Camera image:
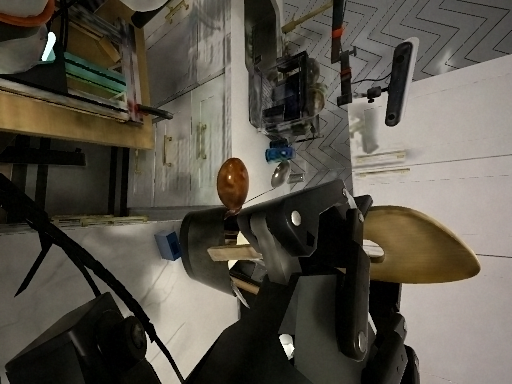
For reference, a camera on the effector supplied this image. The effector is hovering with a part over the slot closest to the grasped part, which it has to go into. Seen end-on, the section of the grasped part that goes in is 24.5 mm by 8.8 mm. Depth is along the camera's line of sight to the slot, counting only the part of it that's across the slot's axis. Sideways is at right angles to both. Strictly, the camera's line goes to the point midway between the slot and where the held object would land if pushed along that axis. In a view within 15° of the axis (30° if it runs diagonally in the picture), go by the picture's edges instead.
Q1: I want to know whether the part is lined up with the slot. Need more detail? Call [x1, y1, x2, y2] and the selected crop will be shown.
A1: [150, 210, 260, 320]
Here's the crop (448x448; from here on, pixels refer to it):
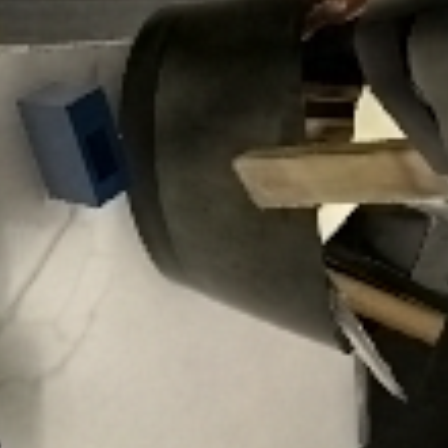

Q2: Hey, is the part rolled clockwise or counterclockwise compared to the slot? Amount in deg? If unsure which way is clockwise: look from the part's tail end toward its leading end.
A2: Counterclockwise, 4°
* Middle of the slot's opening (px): (102, 154)
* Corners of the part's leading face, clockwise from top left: (231, 163), (246, 151), (270, 193), (256, 206)
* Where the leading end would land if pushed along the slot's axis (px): (102, 154)

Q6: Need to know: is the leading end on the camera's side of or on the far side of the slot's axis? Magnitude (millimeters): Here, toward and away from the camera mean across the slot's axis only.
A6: Can't tell exactly from this view: somewhere between 3 mm to the camera's side and 8 mm to the far side. I'd look again from closer, or from another side.
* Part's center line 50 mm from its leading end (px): (309, 174)
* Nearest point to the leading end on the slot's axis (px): (251, 178)

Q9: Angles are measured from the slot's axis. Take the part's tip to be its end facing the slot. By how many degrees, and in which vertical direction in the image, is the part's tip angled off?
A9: 6° down

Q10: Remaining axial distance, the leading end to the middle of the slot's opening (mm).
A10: Hard to tell at this size: about 76 to 120 mm. A closer look would help.

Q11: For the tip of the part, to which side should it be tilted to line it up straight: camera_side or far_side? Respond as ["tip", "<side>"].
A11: ["tip", "camera_side"]
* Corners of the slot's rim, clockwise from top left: (84, 136), (103, 125), (118, 170), (100, 183)

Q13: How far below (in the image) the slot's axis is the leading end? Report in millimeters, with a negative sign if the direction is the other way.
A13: 0
